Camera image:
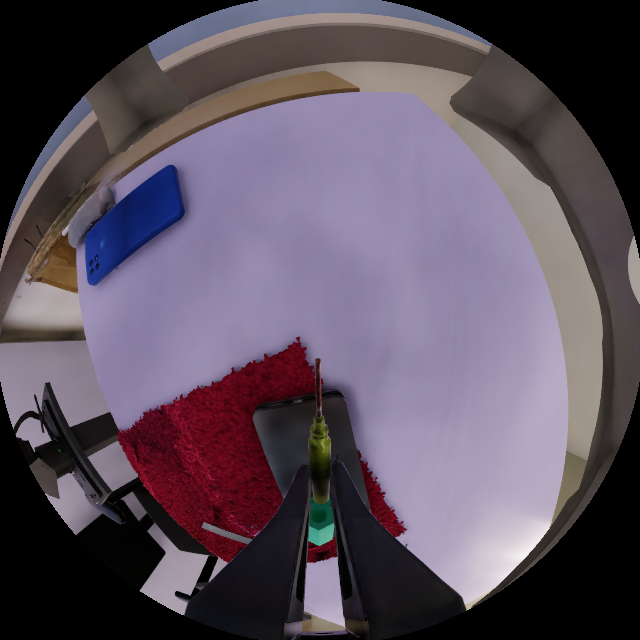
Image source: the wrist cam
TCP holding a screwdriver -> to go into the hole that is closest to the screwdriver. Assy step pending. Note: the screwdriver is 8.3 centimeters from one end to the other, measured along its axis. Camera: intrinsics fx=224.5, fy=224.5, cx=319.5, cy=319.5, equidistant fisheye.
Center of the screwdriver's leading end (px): (321, 498)
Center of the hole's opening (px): (318, 515)
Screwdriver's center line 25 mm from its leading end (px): (320, 473)
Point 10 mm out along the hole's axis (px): (318, 509)
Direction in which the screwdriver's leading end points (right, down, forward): [0.02, 0.96, 0.27]
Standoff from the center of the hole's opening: 22 mm
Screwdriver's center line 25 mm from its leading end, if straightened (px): (321, 475)
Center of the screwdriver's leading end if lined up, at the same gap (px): (318, 501)
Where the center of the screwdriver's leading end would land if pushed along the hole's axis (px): (321, 512)

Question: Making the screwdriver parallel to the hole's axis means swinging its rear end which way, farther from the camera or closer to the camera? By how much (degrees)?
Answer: 4° closer

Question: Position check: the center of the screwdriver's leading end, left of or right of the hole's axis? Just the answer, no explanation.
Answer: Right

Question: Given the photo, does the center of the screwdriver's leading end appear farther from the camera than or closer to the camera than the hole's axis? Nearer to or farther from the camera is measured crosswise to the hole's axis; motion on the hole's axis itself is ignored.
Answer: Farther
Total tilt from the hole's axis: 4°
